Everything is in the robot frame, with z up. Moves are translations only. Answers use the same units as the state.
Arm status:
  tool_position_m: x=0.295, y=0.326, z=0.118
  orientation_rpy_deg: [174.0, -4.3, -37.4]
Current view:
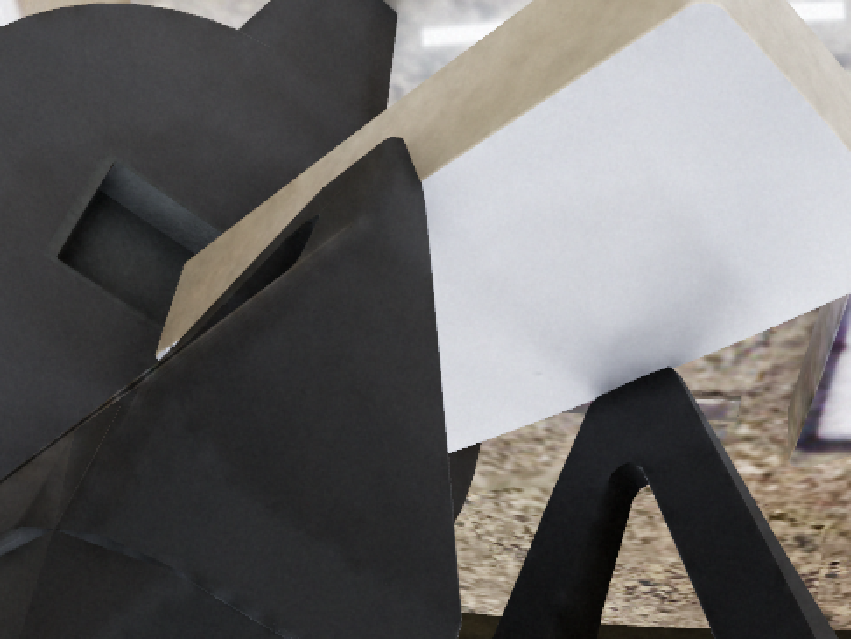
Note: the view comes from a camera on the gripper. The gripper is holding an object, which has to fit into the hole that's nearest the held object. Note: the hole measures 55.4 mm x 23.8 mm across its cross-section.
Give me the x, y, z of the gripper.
x=0.295, y=0.326, z=0.118

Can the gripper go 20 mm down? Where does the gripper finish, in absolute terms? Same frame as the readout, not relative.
x=0.295, y=0.326, z=0.098
